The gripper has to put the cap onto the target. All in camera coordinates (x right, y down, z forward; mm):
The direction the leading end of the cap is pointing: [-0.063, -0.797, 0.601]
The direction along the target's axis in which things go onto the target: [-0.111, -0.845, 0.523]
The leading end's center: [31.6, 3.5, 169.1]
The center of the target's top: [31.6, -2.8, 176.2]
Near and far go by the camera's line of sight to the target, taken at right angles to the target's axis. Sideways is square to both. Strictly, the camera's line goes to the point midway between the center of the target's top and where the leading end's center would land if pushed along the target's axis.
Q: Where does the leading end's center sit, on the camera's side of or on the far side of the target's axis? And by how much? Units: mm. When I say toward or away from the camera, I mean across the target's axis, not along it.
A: Camera's side, 2.9 mm
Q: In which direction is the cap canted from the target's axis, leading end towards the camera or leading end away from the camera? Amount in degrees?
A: Away, 5.8 deg
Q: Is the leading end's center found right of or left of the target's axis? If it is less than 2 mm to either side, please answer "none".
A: none
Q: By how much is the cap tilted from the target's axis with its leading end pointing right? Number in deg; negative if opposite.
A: 1.2
